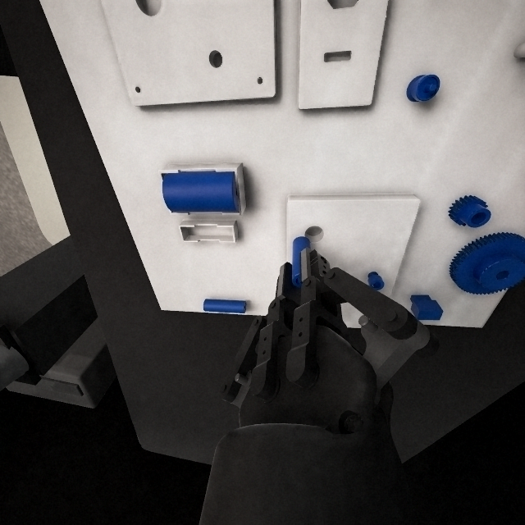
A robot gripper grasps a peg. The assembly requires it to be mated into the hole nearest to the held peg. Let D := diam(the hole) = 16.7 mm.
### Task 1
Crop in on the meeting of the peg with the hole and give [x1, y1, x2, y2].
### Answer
[250, 200, 350, 300]
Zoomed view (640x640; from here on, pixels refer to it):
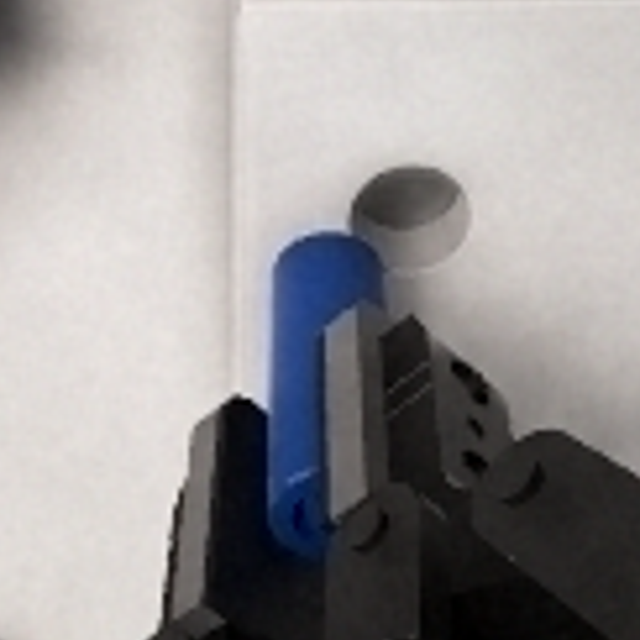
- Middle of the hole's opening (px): (410, 220)
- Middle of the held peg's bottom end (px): (327, 277)
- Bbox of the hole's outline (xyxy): [349, 166, 471, 273]
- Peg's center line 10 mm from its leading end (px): (329, 319)
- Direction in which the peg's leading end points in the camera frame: [0.10, -0.65, 0.75]
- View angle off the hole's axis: 27 degrees
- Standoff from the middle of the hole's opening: 2.8 mm
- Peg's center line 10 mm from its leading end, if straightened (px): (328, 312)
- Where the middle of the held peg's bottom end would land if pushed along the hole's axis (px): (327, 267)
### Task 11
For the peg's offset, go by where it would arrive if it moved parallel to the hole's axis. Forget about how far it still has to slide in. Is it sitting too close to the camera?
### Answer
No
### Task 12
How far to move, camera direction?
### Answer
6.5 mm toward the camera.
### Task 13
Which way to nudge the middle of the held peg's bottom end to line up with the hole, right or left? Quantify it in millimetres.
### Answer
Right, 11.9 mm
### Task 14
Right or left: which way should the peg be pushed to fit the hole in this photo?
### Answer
It should be pushed to the right.
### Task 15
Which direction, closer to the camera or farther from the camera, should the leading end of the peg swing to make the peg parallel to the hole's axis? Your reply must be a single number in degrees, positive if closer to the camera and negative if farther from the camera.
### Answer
-7
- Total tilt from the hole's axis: 7 degrees
